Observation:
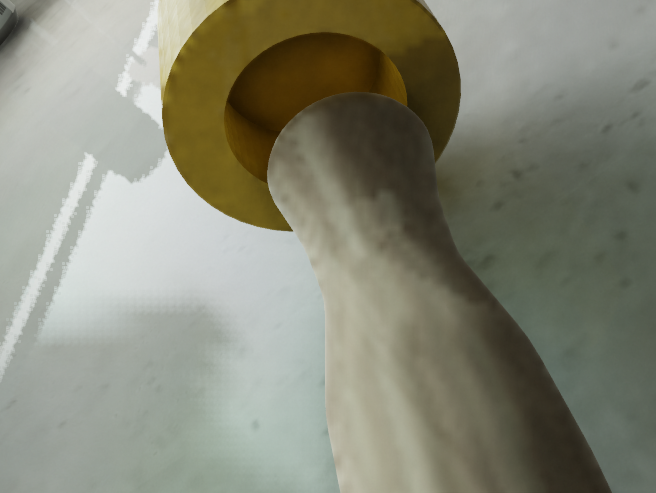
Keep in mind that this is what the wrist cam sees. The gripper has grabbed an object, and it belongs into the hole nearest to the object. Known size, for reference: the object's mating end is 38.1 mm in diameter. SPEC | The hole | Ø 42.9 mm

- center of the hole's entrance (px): [317, 117]
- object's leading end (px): [345, 151]
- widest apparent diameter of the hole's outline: 186 px
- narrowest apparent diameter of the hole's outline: 156 px
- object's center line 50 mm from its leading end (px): [405, 315]
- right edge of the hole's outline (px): [405, 87]
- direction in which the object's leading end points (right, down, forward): [-0.25, -0.66, 0.71]
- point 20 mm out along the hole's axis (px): [334, 167]
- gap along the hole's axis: 7.1 mm
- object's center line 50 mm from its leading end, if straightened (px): [400, 304]
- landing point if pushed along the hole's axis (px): [339, 134]

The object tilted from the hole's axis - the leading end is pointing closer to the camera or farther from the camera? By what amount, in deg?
closer, 4°

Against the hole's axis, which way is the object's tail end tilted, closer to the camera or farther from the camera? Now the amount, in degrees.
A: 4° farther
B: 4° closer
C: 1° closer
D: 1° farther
A

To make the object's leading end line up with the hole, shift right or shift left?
left

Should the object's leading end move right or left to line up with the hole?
left

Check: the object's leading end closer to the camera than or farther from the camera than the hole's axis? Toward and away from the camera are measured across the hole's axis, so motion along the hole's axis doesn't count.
farther

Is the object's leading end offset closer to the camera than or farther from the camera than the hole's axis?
farther
